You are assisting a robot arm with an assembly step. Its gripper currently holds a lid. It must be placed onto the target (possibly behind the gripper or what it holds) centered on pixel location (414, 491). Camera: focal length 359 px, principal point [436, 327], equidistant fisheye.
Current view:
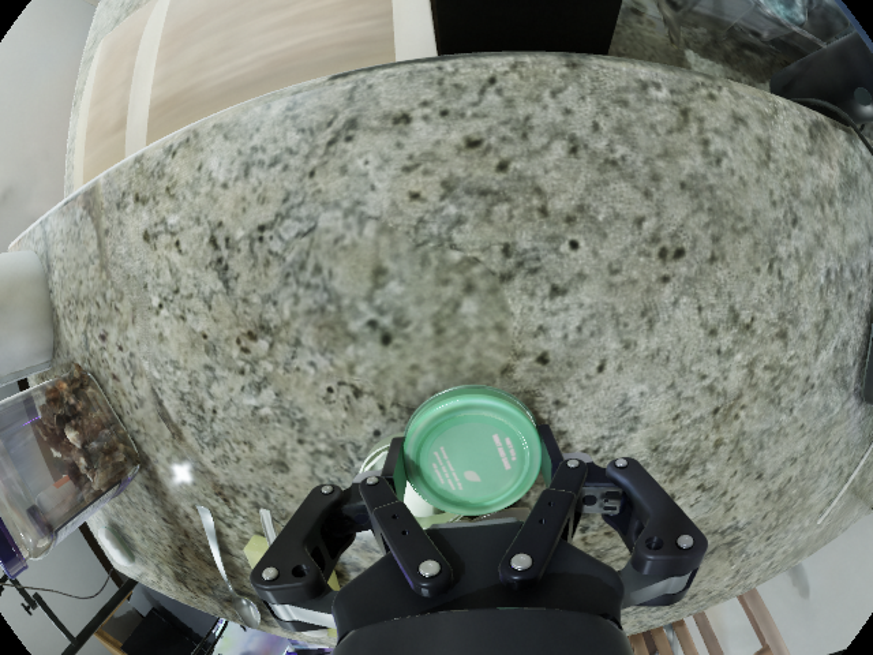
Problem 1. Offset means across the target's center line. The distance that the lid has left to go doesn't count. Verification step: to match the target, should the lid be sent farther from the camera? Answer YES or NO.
YES
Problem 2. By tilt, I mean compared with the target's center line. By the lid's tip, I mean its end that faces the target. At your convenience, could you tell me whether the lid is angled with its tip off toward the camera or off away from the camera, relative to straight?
Away
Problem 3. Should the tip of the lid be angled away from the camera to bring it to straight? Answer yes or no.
no
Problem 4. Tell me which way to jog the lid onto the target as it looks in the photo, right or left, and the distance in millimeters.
Left, 28 millimeters
